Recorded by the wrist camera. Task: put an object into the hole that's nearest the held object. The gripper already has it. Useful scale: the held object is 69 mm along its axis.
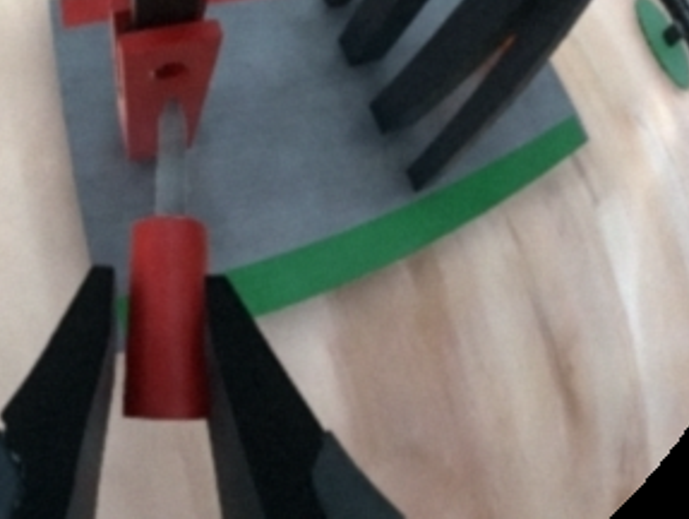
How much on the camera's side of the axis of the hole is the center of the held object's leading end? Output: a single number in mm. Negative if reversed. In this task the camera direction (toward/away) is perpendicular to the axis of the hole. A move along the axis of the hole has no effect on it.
-5
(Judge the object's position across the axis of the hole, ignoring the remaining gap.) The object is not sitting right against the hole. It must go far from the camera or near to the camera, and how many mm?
Near to the camera, by 5 mm.
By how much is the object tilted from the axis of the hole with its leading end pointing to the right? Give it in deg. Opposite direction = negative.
13
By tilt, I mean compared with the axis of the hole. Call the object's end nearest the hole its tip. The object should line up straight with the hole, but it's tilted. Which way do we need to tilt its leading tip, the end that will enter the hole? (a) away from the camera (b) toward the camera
b
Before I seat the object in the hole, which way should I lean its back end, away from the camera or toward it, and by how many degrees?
Away from the camera, by 17 degrees.
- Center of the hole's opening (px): (170, 73)
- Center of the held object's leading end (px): (173, 99)
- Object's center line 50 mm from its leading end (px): (168, 315)
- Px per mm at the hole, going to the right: 4.4
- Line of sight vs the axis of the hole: 62 degrees
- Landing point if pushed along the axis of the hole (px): (169, 84)
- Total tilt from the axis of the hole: 21 degrees
